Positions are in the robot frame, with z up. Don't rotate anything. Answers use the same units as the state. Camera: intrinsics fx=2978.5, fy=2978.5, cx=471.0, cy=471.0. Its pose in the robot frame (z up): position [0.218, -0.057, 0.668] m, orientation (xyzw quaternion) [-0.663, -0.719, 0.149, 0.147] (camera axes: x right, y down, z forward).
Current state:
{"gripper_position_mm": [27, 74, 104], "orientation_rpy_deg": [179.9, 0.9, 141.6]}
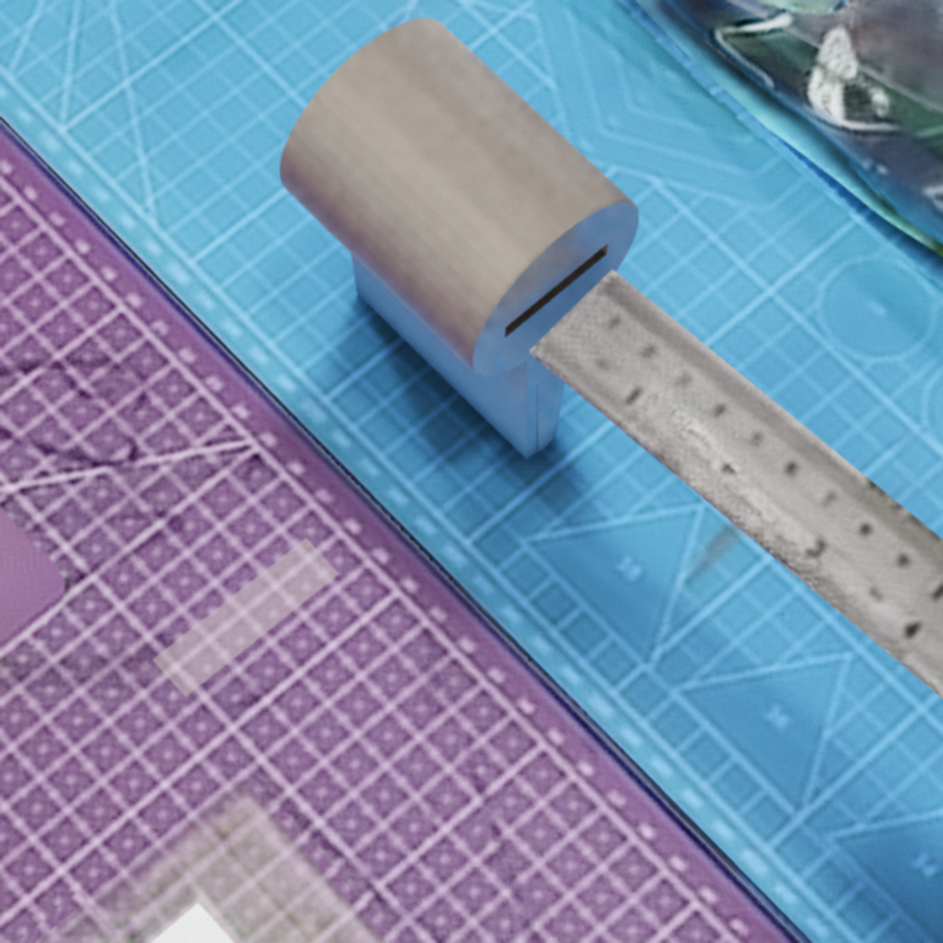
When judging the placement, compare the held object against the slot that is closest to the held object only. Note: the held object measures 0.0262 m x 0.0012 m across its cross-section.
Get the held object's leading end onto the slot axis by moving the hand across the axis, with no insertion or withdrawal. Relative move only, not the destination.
[-1, 1, 0]
